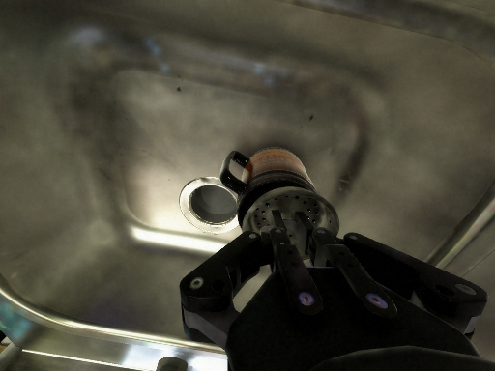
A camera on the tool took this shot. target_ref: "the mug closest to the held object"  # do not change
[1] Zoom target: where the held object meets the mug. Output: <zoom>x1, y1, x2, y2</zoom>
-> <zoom>220, 130, 390, 300</zoom>
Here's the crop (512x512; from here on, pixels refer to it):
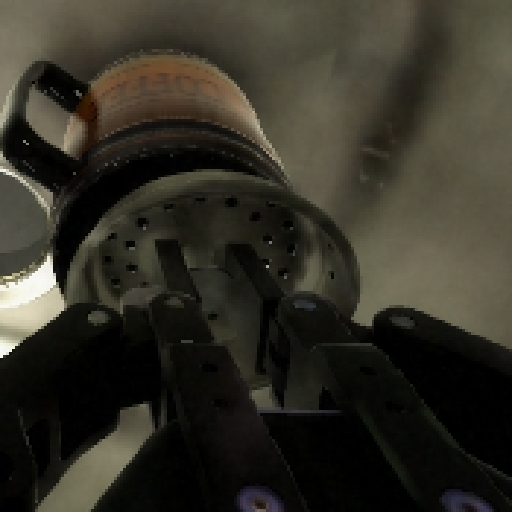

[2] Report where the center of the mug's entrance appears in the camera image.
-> x=175, y=263

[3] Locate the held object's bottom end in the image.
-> x=197, y=252

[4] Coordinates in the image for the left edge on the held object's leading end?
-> x=101, y=266

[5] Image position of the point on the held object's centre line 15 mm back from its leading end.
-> x=204, y=286

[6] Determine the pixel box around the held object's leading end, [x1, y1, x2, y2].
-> [99, 169, 299, 321]

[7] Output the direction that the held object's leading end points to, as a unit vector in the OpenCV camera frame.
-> [0.05, -0.52, 0.85]

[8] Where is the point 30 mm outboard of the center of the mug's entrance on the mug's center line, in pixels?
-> x=184, y=328

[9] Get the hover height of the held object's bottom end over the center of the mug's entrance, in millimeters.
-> 4.5

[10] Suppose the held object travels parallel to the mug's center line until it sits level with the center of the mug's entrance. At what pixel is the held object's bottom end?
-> x=196, y=244

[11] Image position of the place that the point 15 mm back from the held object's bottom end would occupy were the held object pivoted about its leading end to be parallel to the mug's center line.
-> x=203, y=283

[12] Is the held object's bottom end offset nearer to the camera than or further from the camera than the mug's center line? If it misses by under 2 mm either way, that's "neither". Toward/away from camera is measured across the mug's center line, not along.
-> nearer

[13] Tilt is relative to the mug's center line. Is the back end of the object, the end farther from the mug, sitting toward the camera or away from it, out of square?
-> Away from it

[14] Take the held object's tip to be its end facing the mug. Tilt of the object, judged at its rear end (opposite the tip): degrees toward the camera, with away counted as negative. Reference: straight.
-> -4.2°
